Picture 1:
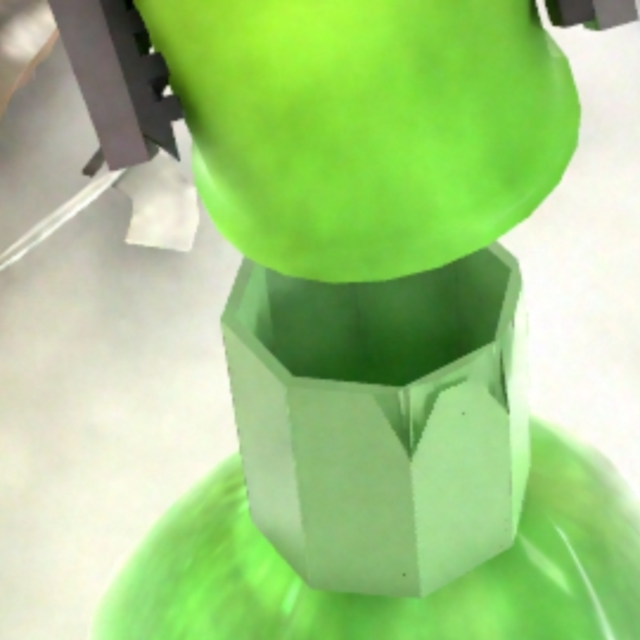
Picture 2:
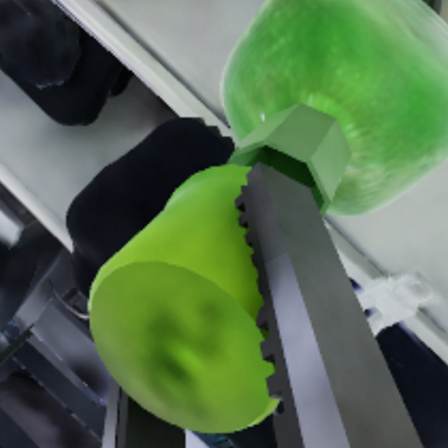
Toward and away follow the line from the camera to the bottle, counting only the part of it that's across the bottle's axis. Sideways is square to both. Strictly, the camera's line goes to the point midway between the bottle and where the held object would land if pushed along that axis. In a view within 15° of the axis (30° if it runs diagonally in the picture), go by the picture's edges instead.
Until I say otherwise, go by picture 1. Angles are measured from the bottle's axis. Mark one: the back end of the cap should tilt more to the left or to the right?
right
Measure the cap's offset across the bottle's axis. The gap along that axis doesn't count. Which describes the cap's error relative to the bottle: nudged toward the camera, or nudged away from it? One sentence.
It's nudged away from the camera.
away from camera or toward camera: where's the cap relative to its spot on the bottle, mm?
away from camera, 1 mm
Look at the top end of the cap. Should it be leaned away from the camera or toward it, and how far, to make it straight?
Away from the camera, 4 degrees
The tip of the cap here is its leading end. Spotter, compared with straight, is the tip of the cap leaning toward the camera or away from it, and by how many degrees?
Away from the camera, 4°
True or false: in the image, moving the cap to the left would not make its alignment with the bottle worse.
True
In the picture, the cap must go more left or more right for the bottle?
More left
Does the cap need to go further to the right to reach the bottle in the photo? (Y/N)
N
